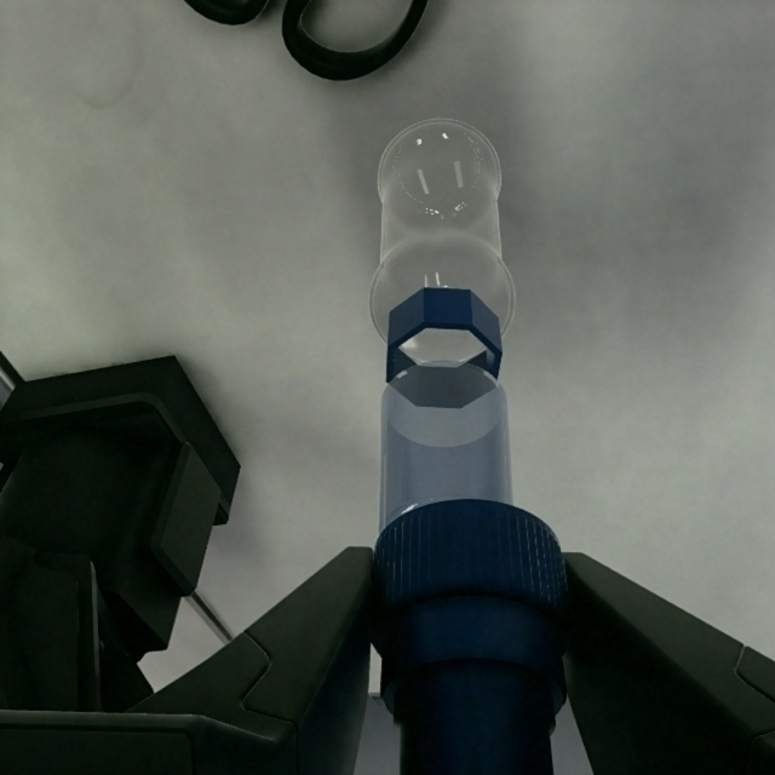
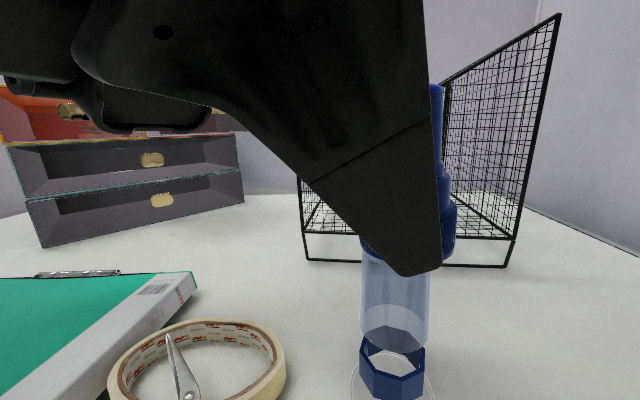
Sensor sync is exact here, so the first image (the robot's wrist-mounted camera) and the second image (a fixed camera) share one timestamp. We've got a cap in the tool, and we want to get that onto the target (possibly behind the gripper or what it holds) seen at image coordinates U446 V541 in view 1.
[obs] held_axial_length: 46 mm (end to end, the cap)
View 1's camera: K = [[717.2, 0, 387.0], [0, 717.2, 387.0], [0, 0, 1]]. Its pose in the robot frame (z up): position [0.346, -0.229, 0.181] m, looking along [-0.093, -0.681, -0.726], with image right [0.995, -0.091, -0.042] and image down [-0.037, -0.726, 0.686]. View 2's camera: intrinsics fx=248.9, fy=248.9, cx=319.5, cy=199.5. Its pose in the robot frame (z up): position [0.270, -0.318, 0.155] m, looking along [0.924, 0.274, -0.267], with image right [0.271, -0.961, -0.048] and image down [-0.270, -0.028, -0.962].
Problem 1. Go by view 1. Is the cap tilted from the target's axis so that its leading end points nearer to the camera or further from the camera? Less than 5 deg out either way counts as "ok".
ok

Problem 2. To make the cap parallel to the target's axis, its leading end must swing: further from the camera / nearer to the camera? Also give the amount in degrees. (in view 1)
nearer, 1 deg

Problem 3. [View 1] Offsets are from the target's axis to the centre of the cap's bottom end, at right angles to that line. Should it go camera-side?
Yes.

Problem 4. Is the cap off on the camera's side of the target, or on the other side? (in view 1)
the other side

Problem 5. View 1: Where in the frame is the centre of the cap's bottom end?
(466,556)

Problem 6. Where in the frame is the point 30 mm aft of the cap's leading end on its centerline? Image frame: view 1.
(475,768)

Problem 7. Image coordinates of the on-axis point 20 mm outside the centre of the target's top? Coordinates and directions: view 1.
(449,672)

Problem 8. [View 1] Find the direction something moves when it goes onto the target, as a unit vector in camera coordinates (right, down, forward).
[0.04, -0.69, 0.73]

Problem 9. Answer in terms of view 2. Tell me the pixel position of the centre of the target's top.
(395,249)

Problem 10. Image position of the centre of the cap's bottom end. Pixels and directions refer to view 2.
(404,243)

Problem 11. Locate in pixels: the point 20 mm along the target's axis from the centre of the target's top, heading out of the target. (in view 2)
(398,186)

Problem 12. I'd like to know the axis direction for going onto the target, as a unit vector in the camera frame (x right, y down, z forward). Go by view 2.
[0.05, 0.96, 0.27]

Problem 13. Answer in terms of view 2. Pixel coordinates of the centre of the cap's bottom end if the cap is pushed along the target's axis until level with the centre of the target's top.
(404,245)

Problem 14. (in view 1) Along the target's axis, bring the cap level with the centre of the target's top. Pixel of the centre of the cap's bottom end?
(466,551)
